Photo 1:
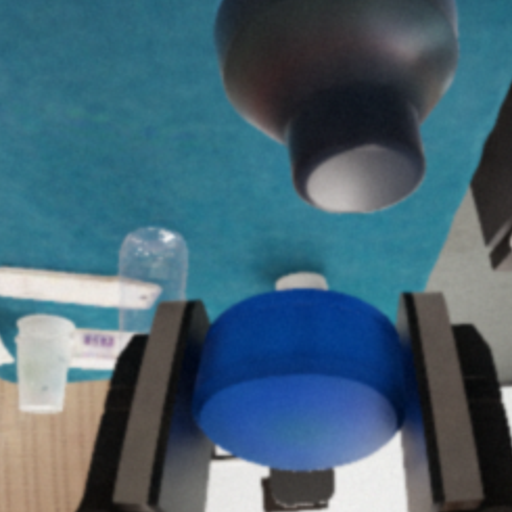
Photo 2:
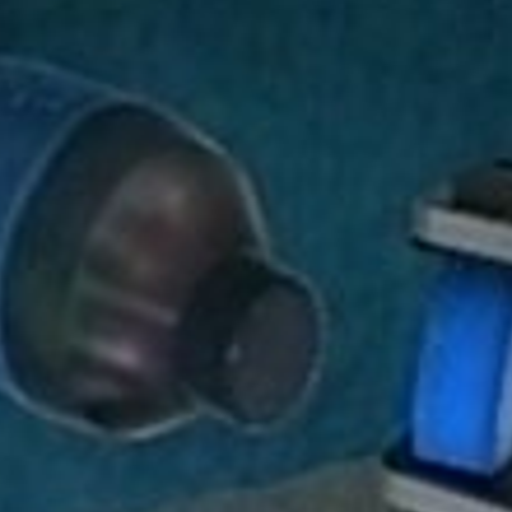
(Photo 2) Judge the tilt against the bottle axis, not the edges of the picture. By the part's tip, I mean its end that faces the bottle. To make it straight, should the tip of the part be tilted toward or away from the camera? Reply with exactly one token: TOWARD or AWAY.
AWAY
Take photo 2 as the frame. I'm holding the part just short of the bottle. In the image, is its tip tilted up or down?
Down
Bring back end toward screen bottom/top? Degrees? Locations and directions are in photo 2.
Toward screen bottom, 12°
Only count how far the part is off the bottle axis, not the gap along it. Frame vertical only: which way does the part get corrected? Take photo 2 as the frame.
Toward the bottom
